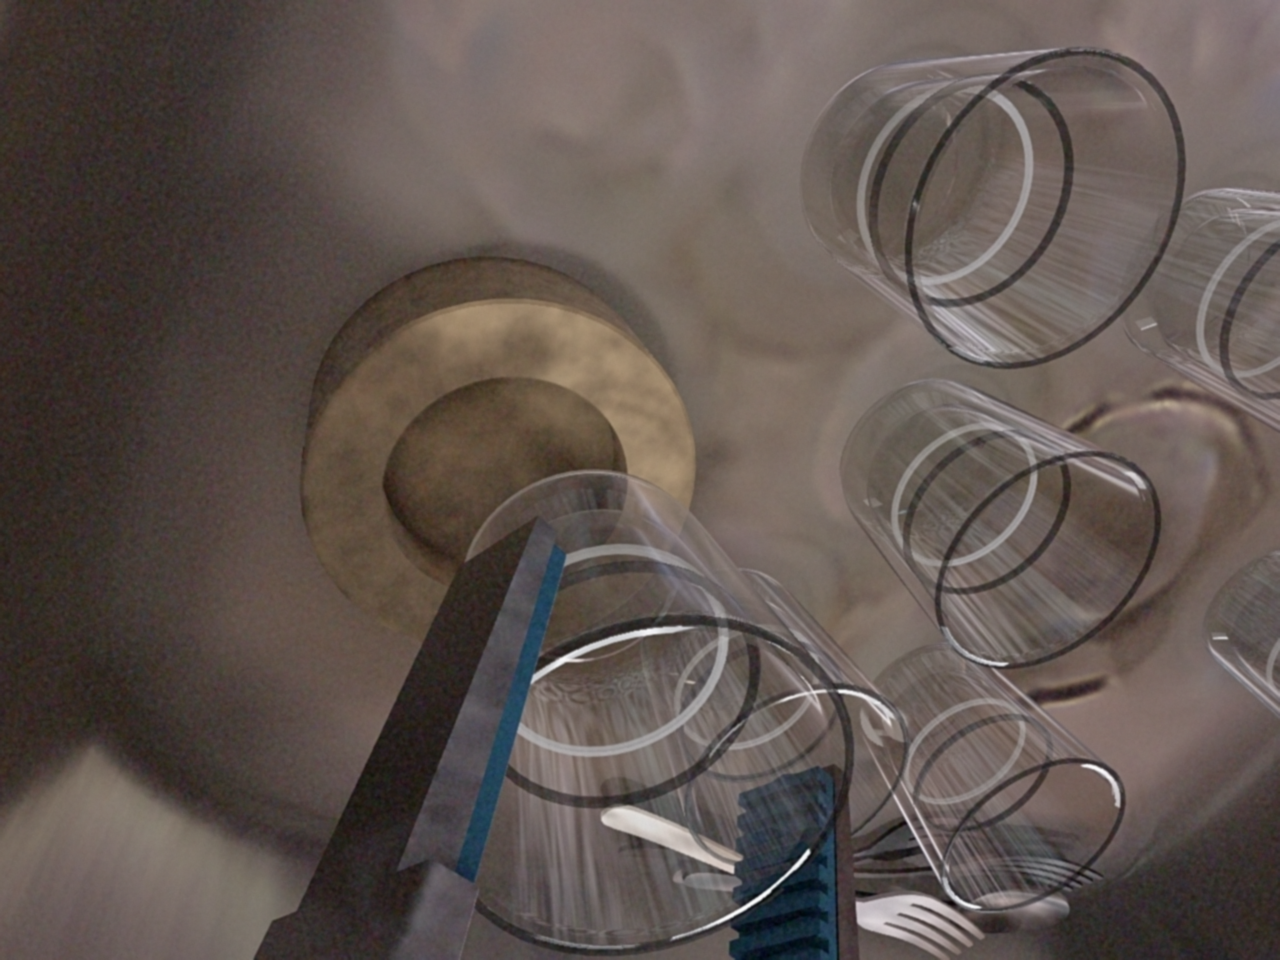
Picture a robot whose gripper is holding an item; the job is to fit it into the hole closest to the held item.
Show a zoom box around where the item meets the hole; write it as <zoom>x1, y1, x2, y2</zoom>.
<zoom>90, 220, 790, 920</zoom>
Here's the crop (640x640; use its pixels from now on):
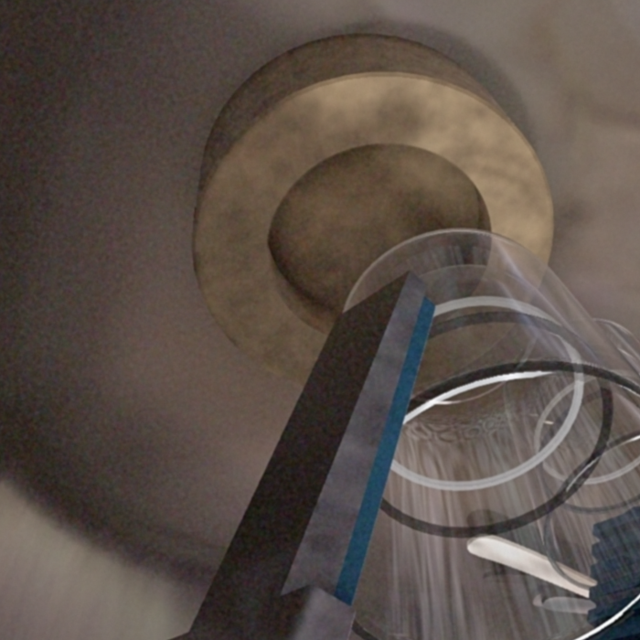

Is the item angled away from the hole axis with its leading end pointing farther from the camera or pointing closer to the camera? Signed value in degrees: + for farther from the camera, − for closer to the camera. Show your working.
If it were straight, the item would be seen about 35° from end-on
It's seen about 31° from end-on
Its back end leans 35 - 31 = 4° closer to the camera, so its leading end points farther from the camera
=> 4

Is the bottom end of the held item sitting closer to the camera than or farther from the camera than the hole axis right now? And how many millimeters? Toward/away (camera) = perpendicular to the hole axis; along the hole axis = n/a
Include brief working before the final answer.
Leading end at (452, 328), hole at (383, 249)
Gap along the axis ≈ 24.6 mm
Pushed straight in, it lands at (431, 272)
Its miss has a component of 37.2 px farther from the camera
Scale that way ≈ 3.74 px/mm
Offset = 37.2 / 3.74 = 9.9 mm
=> farther, 9.9 mm

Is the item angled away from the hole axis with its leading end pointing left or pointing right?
right
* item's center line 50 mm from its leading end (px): (501, 484)
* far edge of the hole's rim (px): (414, 336)
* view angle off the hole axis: 28 deg
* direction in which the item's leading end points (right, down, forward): [-0.21, -0.40, 0.89]
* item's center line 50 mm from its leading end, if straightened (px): (517, 496)
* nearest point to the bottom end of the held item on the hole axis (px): (399, 304)
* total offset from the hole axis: 13.2 mm
